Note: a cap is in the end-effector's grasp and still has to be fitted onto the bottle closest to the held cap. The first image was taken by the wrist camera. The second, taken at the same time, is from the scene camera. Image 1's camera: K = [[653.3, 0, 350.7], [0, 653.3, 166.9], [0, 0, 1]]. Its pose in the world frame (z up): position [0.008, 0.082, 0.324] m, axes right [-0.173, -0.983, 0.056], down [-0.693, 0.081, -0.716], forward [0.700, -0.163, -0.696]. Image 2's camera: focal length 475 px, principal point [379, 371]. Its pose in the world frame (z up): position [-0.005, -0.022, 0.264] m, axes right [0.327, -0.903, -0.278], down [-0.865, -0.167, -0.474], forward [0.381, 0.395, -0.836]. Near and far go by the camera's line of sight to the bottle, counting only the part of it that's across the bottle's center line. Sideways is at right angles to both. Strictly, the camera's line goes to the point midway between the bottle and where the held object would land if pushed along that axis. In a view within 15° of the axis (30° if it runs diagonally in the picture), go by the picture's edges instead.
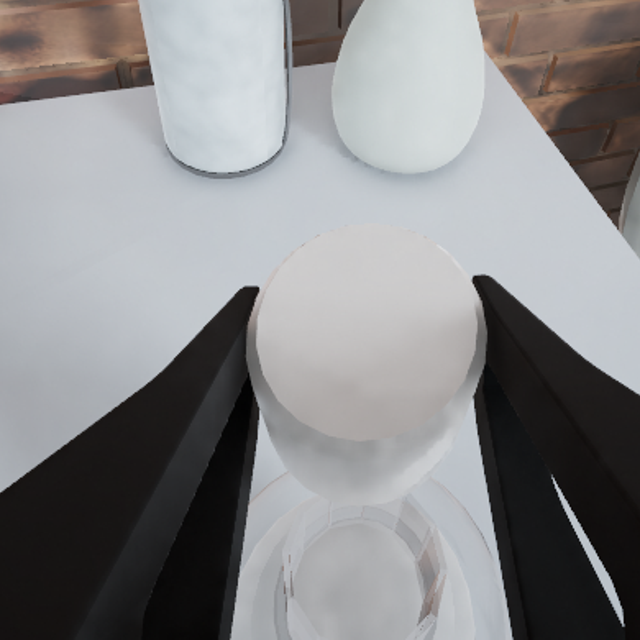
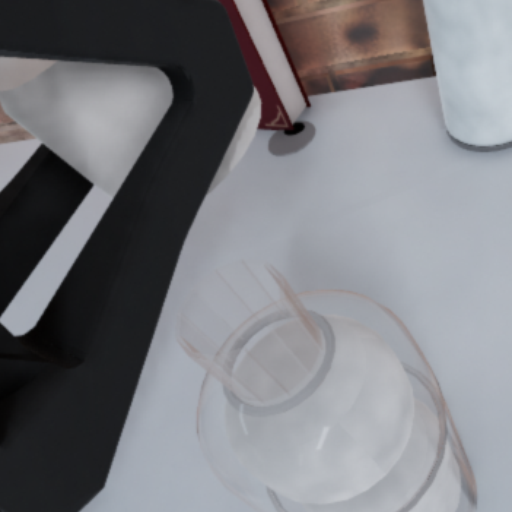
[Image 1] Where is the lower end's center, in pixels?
[365, 390]

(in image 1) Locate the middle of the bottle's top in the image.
[364, 560]

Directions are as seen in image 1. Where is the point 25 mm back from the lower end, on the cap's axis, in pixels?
[366, 334]

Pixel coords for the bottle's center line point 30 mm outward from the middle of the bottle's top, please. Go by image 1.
[377, 505]

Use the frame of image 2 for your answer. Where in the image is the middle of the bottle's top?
[229, 306]

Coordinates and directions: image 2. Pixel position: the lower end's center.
[189, 148]

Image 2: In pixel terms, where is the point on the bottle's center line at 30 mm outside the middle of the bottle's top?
[150, 221]

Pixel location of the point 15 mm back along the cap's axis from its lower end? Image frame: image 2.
[132, 88]

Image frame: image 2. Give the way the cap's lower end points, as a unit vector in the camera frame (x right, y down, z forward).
[0.40, 0.37, 0.84]

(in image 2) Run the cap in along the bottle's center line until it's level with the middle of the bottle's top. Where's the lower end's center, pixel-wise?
[262, 252]

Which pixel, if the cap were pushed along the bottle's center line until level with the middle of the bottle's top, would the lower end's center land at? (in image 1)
[354, 463]

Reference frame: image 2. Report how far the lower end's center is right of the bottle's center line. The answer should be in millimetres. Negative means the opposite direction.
16

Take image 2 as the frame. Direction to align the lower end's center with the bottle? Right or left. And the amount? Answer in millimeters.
left, 16 mm

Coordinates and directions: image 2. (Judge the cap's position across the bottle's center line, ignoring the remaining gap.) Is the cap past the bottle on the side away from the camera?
Yes

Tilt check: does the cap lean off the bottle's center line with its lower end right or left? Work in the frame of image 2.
right

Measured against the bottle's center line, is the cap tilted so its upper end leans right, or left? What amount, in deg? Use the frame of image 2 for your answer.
left, 9°

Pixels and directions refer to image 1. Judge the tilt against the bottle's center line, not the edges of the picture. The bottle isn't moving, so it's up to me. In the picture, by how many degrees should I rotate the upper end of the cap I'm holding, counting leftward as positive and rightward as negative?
-2°

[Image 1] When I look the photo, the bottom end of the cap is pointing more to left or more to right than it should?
right
